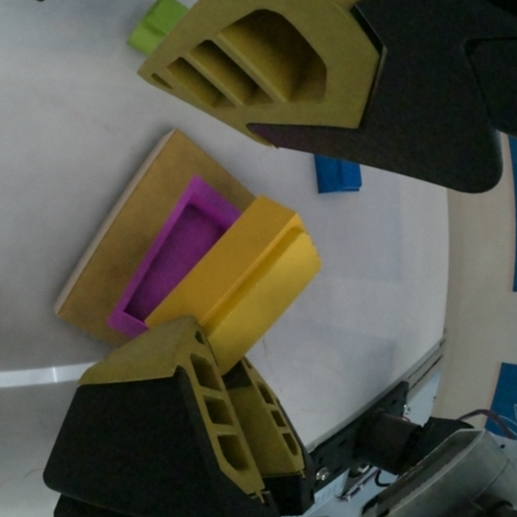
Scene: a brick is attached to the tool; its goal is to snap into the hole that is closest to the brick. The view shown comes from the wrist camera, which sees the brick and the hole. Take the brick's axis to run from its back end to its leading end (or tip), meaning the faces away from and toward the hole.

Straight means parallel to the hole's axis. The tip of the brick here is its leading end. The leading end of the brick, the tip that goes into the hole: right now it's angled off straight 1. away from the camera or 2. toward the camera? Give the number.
2
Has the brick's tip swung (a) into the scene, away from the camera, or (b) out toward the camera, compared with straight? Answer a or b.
b
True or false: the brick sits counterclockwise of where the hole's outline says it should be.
False.
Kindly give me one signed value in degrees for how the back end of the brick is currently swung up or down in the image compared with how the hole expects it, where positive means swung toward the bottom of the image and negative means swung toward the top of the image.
+23.1°
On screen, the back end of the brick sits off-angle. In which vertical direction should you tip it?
Up
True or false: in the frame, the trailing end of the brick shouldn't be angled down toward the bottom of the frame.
True
